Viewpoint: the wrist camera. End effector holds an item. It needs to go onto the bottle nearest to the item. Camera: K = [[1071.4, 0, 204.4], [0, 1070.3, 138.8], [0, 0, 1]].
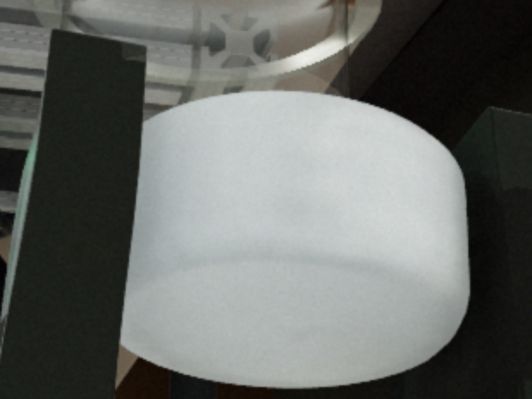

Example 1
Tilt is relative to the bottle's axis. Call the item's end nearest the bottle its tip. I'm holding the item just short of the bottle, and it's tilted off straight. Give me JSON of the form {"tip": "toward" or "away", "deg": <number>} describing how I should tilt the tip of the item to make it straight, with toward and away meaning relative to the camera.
{"tip": "toward", "deg": 8}

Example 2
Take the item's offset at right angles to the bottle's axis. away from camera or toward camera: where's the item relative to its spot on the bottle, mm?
away from camera, 5 mm

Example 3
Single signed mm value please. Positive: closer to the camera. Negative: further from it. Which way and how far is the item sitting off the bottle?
-5

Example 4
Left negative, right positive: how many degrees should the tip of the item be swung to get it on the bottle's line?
-2°

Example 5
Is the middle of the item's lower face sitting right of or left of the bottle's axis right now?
right

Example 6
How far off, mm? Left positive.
-6 mm
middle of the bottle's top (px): (202, 122)
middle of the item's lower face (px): (279, 191)
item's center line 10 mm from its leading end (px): (276, 308)
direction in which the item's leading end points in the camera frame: [0.06, -0.84, 0.54]
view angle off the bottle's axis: 65 degrees
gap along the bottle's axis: 3 mm
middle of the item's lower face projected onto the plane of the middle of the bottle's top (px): (279, 152)
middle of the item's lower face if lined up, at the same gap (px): (201, 163)
